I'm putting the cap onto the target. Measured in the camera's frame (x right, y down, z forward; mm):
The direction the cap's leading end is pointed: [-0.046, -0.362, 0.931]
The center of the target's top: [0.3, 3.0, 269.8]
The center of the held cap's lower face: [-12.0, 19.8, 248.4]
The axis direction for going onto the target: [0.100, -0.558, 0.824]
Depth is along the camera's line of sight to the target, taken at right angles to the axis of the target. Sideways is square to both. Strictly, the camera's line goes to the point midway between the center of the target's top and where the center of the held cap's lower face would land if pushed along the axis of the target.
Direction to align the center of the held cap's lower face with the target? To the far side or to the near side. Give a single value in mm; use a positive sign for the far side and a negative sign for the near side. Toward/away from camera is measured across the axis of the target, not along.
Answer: -3.5

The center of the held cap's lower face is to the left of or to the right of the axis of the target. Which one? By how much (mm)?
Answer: 9.1 mm left

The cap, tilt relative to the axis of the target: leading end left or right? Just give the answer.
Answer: Left

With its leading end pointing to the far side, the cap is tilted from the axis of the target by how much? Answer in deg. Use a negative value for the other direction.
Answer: 14
